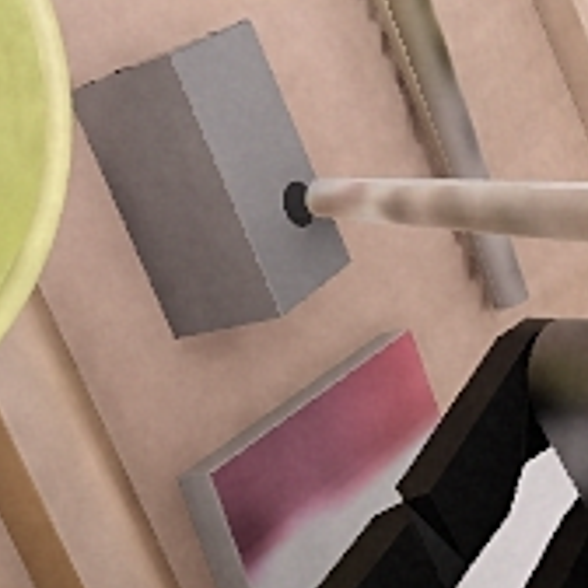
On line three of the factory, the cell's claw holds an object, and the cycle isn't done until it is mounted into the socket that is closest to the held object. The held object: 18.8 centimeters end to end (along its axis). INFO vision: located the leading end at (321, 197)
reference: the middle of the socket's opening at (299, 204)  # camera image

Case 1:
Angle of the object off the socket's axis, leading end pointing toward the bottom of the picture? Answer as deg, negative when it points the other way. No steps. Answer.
-11

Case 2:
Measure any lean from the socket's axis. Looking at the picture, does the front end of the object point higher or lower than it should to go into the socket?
higher

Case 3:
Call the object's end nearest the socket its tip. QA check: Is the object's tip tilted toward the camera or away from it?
The tip is tilted 15° away from the camera.

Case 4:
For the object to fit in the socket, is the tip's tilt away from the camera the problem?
Yes

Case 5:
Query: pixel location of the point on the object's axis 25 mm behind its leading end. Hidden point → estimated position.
(398, 202)

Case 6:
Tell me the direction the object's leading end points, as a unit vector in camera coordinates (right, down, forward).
[-0.66, 0.04, 0.75]

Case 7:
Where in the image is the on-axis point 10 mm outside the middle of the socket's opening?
(334, 194)

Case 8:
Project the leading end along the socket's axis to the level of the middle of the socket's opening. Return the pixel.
(297, 204)

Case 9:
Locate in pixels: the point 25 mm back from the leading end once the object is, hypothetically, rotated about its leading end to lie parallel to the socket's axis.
(414, 172)
